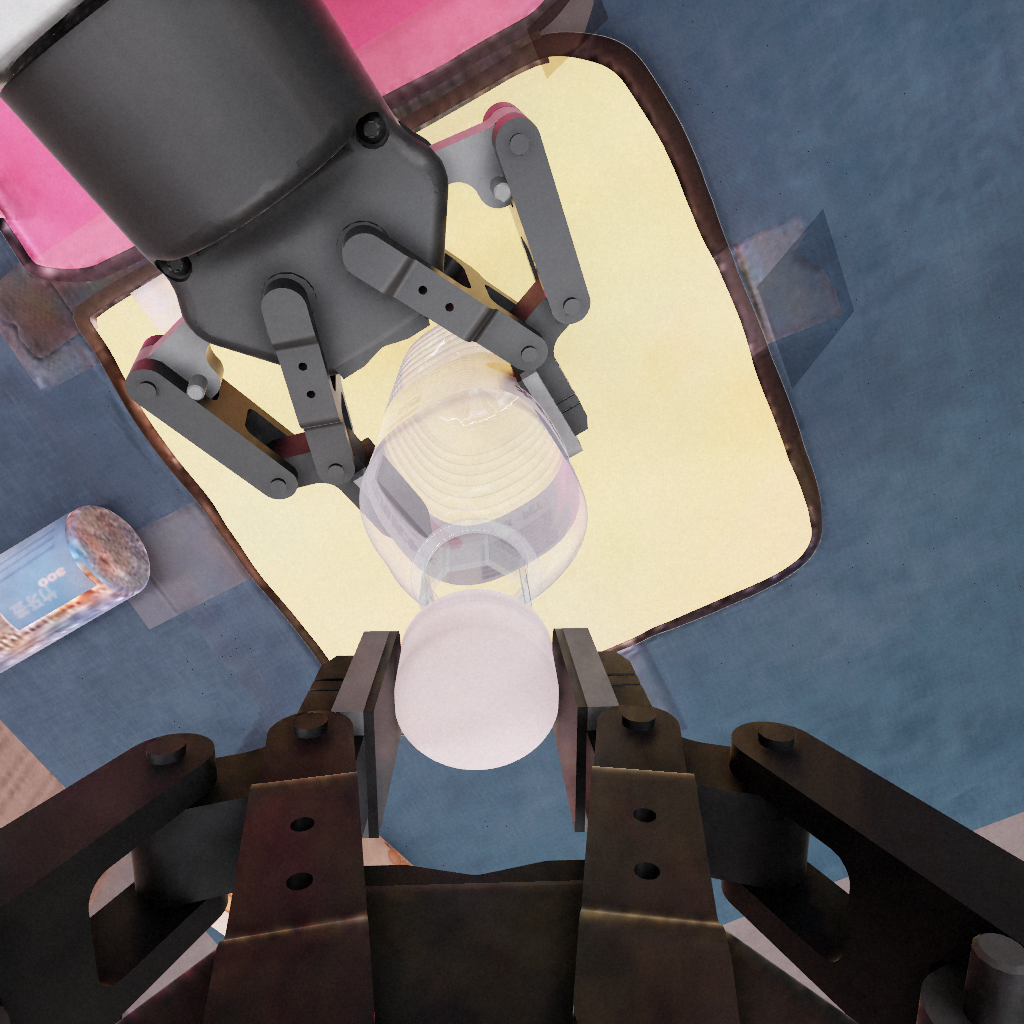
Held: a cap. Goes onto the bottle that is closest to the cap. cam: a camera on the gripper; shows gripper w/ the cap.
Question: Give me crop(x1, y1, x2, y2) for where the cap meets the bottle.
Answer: crop(320, 530, 610, 820)
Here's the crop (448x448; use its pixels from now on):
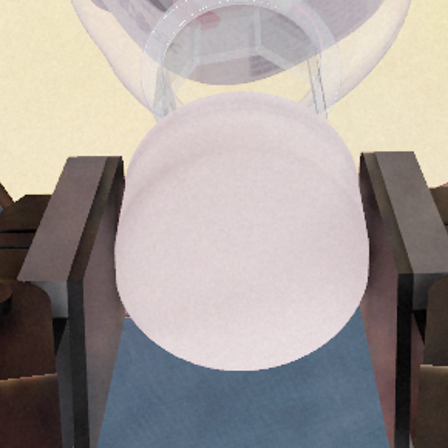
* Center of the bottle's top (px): [242, 124]
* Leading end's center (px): [242, 196]
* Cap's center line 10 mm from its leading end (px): [242, 238]
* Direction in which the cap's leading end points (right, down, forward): [-0.04, -0.36, 0.93]
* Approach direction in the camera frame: [-0.05, -0.40, 0.92]
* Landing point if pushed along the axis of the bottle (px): [241, 133]
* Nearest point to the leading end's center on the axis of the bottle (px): [243, 187]
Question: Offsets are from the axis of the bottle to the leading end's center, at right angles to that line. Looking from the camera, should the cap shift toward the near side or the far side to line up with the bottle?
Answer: Near side
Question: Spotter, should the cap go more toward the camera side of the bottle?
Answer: Yes
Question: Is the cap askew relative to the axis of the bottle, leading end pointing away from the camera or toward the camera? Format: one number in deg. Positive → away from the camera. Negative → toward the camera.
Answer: +2.6
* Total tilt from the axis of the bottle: 2.6°
